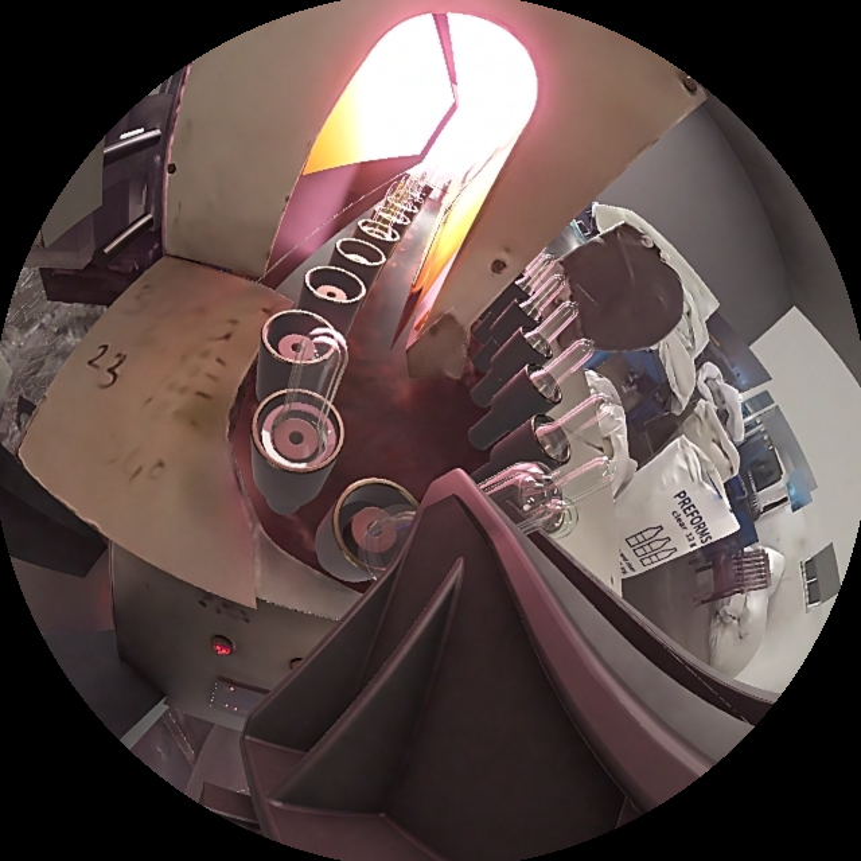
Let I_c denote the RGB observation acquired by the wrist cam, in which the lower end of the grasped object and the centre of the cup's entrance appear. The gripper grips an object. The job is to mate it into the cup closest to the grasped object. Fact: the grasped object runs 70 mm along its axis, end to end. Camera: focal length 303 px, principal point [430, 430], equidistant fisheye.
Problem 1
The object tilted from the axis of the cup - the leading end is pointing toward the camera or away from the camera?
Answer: Toward
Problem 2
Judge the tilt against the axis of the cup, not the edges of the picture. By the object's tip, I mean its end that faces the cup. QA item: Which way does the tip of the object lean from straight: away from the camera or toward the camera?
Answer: The tip leans 9° toward the camera.
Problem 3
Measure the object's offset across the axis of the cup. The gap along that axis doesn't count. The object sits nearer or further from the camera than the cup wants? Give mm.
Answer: Nearer, 5.7 mm.
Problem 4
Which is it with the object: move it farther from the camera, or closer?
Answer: Move it farther from the camera, 5.7 mm.
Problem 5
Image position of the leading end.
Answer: [389, 557]
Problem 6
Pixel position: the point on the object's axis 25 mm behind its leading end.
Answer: [431, 540]
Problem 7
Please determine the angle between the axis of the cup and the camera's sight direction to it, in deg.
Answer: 25°
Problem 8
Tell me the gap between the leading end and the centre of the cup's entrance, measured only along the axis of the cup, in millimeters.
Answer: 4.2 mm
